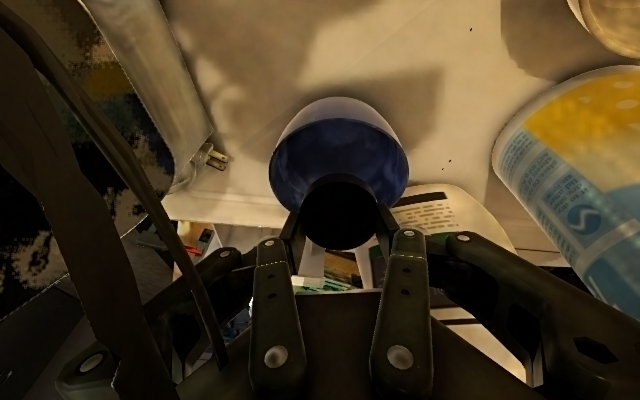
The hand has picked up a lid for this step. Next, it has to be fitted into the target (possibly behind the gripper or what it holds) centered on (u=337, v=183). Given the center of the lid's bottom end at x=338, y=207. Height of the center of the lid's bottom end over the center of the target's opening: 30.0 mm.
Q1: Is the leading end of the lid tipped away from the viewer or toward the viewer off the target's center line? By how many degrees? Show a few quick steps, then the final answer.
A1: If it were straight, the lid would be seen about 47° from end-on
It's seen about 29° from end-on
Its rear end leans 47 - 29 = 18° toward the viewer, so its leading end points away from the viewer
Answer: Away, 18°
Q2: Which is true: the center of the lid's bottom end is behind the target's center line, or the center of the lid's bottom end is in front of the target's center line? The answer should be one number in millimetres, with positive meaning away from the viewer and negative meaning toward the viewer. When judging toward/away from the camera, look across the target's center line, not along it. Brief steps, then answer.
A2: Leading end at x=338, y=207, target at x=337, y=183
Gap along the axis ≈ 30.0 mm
Pushed straight in, it lands at x=338, y=178
Its miss has a component of 5.5 px toward the viewer
Scale that way ≈ 1.0 px/mm
Offset = 5.5 / 1.0 = 5.5 mm
Answer: -5.5
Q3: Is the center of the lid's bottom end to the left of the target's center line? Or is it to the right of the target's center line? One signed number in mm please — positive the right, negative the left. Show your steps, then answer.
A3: Leading end at x=338, y=207, target at x=337, y=183
Gap along the axis ≈ 30.0 mm
Pushed straight in, it lands at x=338, y=178
Its miss has a component of 1.5 px to the right
Scale that way ≈ 1.31 px/mm
Offset = 1.5 / 1.31 = 1.1 mm
Answer: 1.1
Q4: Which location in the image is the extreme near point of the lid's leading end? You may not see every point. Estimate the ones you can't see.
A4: x=338, y=172
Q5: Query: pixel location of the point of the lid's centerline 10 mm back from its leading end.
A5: x=339, y=215
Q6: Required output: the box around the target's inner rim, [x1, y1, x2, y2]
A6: [271, 120, 406, 225]
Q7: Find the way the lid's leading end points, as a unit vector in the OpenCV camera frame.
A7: [0.07, -0.45, 0.89]
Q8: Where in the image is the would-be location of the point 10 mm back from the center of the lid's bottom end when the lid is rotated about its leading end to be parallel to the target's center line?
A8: x=339, y=219
